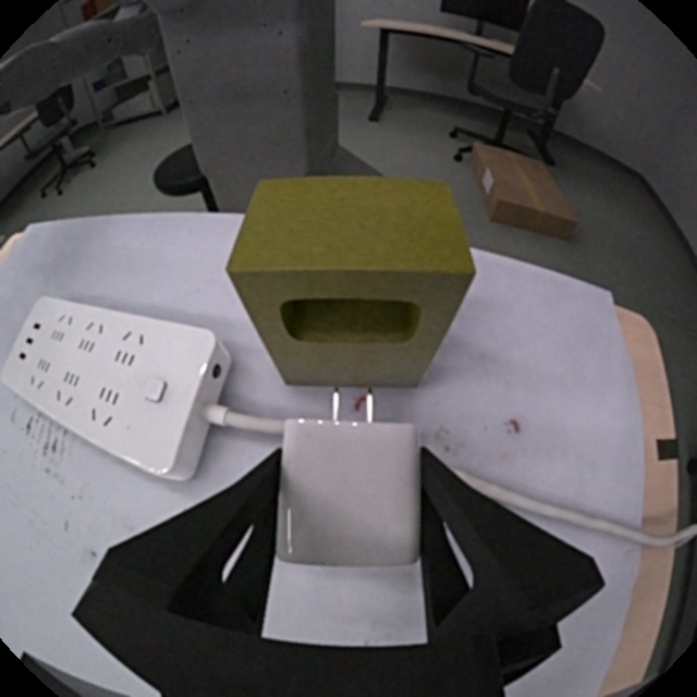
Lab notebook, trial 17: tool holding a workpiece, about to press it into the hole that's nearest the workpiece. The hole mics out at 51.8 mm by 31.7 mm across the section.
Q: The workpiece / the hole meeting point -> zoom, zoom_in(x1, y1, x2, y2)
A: zoom_in(120, 160, 550, 590)
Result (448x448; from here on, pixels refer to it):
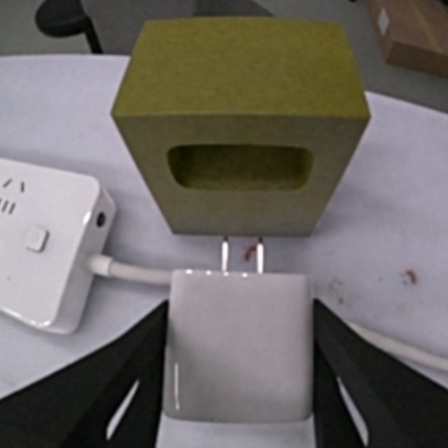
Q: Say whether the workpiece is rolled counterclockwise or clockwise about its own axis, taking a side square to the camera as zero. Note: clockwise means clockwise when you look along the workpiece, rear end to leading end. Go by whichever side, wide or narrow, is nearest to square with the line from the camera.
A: Clockwise
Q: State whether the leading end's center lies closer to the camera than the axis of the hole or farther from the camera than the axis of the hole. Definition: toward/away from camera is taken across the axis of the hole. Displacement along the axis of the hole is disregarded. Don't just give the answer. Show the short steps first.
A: Leading end at [242, 238], hole at [240, 170]
Gap along the axis ≈ 20.8 mm
Pushed straight in, it lands at [243, 188]
Its miss has a component of 18.6 px farther from the camera
Scale that way ≈ 1.31 px/mm
Offset = 18.6 / 1.31 = 14.2 mm
Answer: Farther
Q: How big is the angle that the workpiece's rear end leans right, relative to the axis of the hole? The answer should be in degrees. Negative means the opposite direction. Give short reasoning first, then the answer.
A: Leading end at [242, 238]
50 mm back along its center line: [238, 375]
If it were straight, that would be at [239, 375]
The difference has a component of 1.0 px left
At about 2.98 px/mm, that's 1.0 / 2.98 = 0.3 mm
Its rear end leans asin(0.3 / 50) = 0° that way
Answer: 0
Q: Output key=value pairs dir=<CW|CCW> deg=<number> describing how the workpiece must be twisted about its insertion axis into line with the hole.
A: dir=CCW deg=4
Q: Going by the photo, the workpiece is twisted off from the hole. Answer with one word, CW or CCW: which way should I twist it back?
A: CCW
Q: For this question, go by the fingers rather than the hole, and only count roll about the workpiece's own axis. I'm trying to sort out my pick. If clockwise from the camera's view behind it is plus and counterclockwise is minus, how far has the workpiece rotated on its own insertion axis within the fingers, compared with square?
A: 4°
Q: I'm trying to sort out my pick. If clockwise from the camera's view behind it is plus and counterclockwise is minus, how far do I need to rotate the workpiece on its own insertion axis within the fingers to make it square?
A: -4°
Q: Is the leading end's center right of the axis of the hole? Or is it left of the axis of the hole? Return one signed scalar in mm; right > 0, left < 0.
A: 1.7
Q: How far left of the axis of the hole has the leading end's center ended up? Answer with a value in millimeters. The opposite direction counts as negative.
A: -1.7
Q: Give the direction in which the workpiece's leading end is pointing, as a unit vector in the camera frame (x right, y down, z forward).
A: [0.03, -0.90, 0.44]
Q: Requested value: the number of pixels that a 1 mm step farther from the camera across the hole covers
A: 1.5
